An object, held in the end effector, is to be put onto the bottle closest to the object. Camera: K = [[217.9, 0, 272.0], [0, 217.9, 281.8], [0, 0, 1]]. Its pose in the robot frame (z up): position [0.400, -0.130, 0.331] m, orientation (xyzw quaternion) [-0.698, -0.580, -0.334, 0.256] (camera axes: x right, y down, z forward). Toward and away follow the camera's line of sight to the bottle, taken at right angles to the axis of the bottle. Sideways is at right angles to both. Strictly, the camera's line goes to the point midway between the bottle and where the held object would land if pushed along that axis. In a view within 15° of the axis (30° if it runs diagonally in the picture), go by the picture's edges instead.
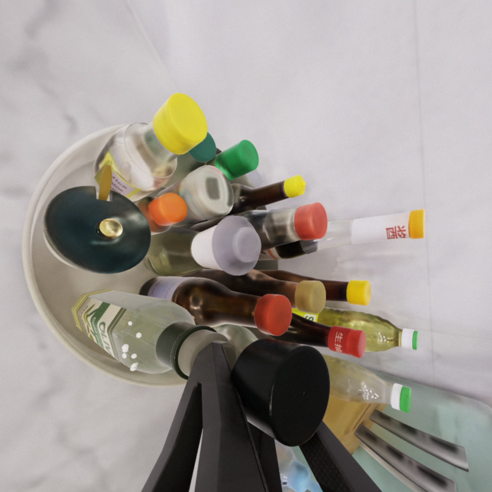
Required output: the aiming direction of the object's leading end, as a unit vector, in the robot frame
[0.13, 0.10, -0.99]
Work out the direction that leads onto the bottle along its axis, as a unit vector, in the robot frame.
[0.00, 0.00, -1.00]
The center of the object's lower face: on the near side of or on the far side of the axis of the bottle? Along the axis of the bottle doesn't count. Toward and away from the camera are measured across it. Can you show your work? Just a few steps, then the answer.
Leading end at (261, 377), bottle at (223, 362)
Gap along the axis ≈ 26.2 mm
Pushed straight on, it lands at (221, 360)
Its miss has a component of 2.8 px to the near side
Scale that way ≈ 1.56 px/mm
Offset = 2.8 / 1.56 = 1.8 mm
So: Near side
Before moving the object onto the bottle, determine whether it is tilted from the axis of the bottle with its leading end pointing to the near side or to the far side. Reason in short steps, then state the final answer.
If it were straight, the object would be seen about 52° from end-on
It's seen about 43° from end-on
Its tail end leans 52 - 43 = 9° to the near side, so its leading end points to the far side
So: Far side
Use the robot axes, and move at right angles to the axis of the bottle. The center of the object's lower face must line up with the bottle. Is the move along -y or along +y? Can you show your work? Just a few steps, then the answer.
Move toward the bottom of the picture ≈ 0.6 mm, along [0.72, -0.69, 0.00]
Move to the far side ≈ 1.8 mm, along [0.69, 0.72, 0.00]
y: 0.6 × -0.69 + 1.8 × 0.72 = 0.9 mm
So: +y
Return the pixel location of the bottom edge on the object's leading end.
(246, 419)
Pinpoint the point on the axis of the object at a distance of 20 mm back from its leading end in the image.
(300, 391)
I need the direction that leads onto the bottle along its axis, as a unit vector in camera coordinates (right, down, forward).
[-0.76, -0.03, 0.65]
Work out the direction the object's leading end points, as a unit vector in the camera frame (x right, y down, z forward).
[-0.67, 0.08, 0.73]
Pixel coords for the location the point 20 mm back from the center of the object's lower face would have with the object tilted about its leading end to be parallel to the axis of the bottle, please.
(304, 395)
